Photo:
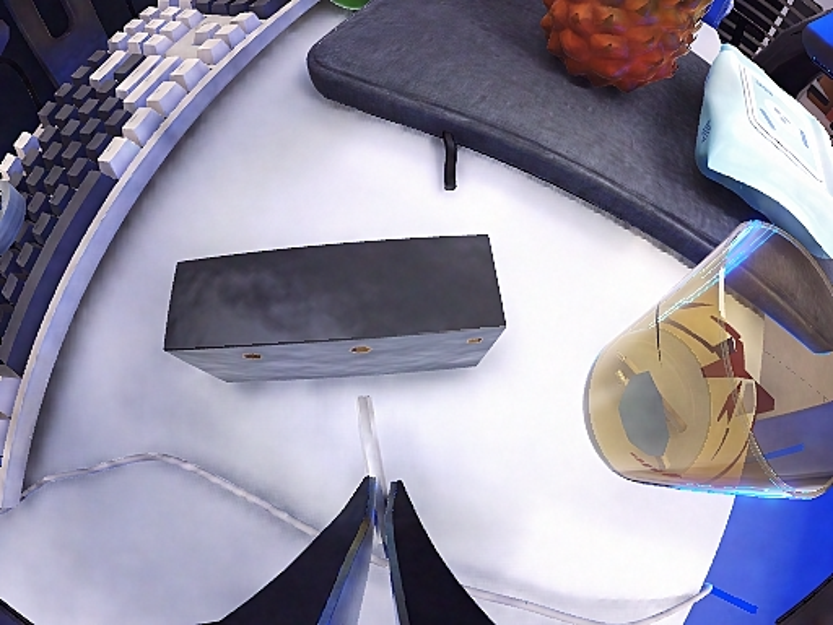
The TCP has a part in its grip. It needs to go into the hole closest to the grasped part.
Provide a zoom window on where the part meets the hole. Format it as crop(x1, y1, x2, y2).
crop(250, 310, 470, 530)
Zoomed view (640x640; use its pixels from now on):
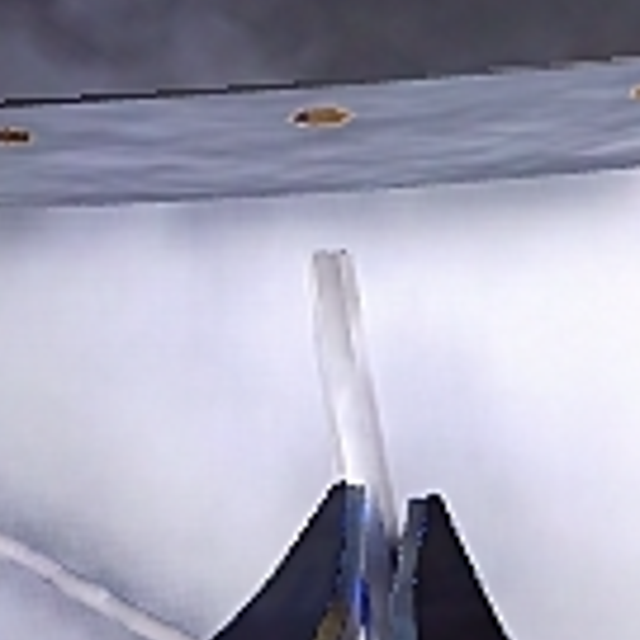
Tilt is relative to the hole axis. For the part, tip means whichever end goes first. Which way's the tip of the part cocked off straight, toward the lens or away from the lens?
Away
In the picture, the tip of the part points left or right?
left
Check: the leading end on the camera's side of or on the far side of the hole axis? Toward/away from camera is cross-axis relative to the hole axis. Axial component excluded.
Far side
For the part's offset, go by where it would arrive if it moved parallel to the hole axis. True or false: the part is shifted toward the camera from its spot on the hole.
False
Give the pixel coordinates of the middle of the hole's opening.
[320, 117]
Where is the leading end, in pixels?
[327, 257]
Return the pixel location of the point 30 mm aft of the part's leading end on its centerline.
[372, 531]
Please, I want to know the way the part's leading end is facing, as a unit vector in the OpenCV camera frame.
[-0.19, -0.85, 0.50]
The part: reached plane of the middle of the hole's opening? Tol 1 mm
No
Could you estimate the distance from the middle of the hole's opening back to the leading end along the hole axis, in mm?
14.1 mm
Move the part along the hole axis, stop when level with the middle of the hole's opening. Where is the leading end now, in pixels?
[320, 133]
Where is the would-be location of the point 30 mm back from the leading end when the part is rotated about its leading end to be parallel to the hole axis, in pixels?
[347, 533]
